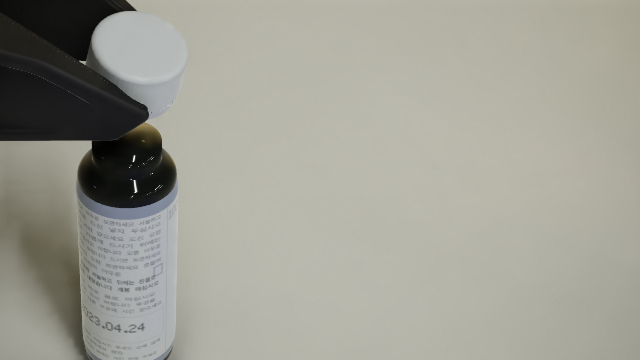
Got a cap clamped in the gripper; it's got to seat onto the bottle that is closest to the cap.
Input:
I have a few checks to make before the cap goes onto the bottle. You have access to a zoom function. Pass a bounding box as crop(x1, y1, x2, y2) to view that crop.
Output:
crop(50, 0, 290, 240)
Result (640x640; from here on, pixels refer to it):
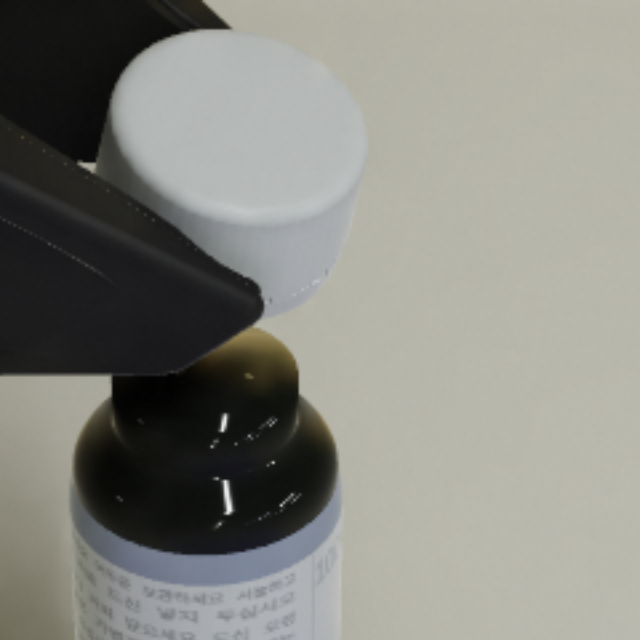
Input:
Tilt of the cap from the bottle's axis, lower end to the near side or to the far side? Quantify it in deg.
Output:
14 deg to the far side
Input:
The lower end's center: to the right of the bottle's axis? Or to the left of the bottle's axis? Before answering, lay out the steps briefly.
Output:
Lower end at (216, 226), bottle at (204, 373)
Gap along the axis ≈ 13.2 mm
Pushed straight on, it lands at (218, 351)
Its miss has a component of 13.6 px right
Scale that way ≈ 11.68 px/mm
Offset = 13.6 / 11.68 = 1.2 mm
Answer: right
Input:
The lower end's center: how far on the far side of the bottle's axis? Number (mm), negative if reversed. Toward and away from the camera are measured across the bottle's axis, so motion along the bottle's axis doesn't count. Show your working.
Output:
Lower end at (216, 226), bottle at (204, 373)
Gap along the axis ≈ 13.2 mm
Pushed straight on, it lands at (218, 351)
Its miss has a component of 22.1 px to the far side
Scale that way ≈ 7.0 px/mm
Offset = 22.1 / 7.0 = 3.2 mm
Answer: 3.2
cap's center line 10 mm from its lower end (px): (236, 147)
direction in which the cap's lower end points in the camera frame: [-0.28, 0.59, 0.76]
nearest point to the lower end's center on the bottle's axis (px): (202, 248)
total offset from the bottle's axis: 3.4 mm
